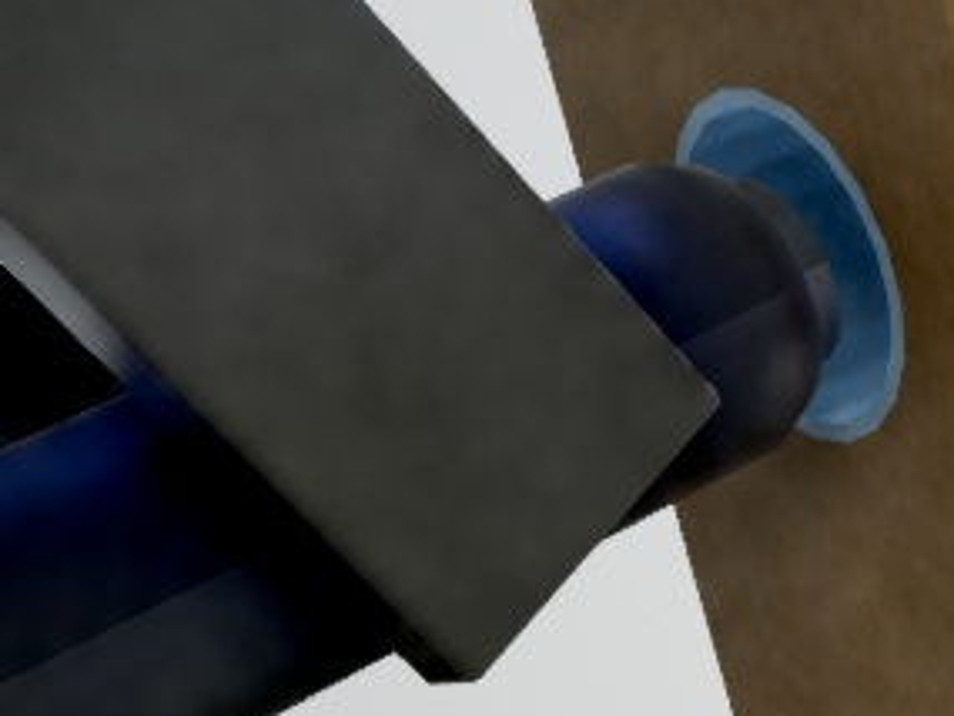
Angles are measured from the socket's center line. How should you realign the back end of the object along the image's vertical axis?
Tilt it up
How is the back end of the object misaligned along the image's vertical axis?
Tilted down
